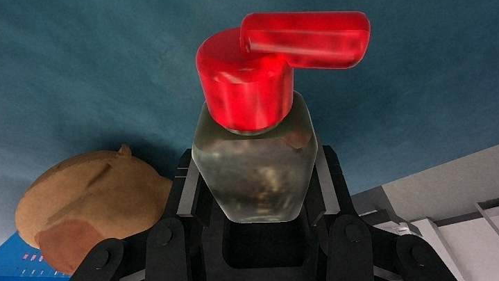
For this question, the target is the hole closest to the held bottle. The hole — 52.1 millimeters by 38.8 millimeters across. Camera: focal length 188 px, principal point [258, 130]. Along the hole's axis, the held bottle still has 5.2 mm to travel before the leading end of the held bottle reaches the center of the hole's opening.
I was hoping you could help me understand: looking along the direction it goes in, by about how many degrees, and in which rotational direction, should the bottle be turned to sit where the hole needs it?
2° counterclockwise
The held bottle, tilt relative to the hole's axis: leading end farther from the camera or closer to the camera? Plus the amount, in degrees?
1 deg farther
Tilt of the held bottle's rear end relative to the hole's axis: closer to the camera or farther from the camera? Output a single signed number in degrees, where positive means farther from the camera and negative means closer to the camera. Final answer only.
-1
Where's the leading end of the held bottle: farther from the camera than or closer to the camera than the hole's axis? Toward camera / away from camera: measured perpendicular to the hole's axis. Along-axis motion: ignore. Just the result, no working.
farther
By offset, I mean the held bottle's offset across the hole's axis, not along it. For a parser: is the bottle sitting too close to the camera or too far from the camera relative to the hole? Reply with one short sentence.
It is too far from the camera.
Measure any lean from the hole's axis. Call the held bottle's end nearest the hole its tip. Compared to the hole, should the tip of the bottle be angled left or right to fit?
Left.
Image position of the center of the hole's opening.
[266, 228]
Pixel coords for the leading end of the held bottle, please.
[262, 196]
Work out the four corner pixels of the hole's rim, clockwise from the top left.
[225, 198], [302, 196], [316, 265], [219, 269]
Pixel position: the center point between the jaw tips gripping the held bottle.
[258, 152]
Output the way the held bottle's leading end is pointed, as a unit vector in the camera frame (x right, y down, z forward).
[0.07, 0.66, 0.75]
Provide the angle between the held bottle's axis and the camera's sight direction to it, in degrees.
23
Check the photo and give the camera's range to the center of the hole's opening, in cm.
12.9 cm
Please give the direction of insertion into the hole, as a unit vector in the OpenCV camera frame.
[0.01, 0.68, 0.73]
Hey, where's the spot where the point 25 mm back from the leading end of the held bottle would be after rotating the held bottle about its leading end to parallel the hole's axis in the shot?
[263, 177]
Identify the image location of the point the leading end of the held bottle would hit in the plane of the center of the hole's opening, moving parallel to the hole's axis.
[262, 199]
